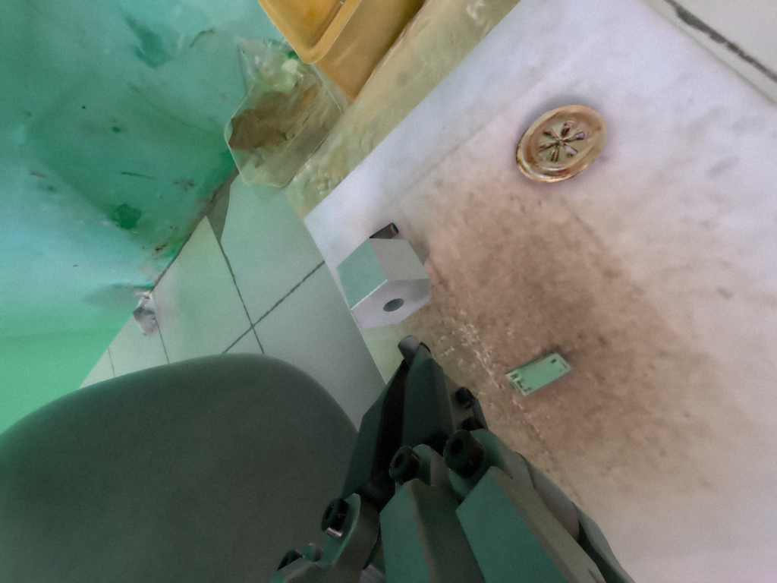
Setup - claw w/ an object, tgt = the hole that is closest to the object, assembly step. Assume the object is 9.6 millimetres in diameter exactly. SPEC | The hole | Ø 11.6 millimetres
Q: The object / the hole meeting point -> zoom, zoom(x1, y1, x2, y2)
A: zoom(340, 280, 440, 380)
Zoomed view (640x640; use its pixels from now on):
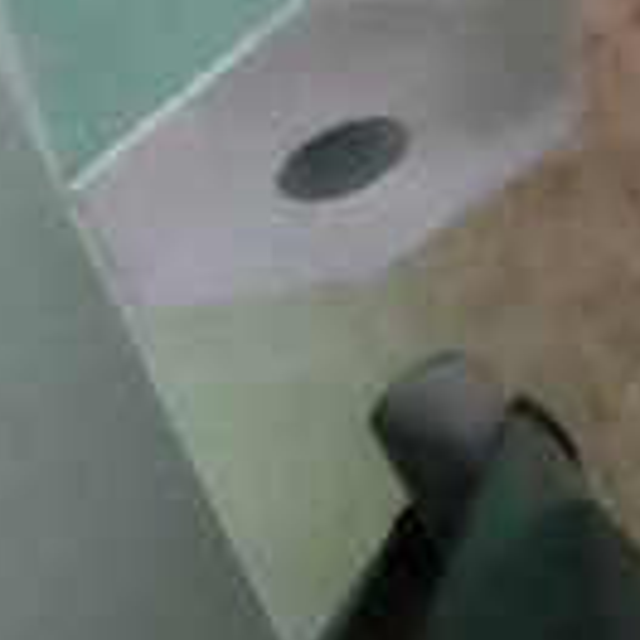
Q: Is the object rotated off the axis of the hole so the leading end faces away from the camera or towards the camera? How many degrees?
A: away, 3°
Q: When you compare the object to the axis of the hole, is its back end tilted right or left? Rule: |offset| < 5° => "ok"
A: right
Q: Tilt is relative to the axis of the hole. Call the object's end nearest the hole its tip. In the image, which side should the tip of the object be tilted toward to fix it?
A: Right
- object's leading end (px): x=423, y=391
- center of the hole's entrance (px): x=344, y=161
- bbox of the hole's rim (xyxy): [276, 116, 411, 202]
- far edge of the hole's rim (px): x=357, y=191
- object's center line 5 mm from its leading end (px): x=460, y=448
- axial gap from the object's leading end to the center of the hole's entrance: 20.7 mm
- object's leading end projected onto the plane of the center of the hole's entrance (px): x=318, y=157
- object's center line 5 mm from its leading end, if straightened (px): x=452, y=454
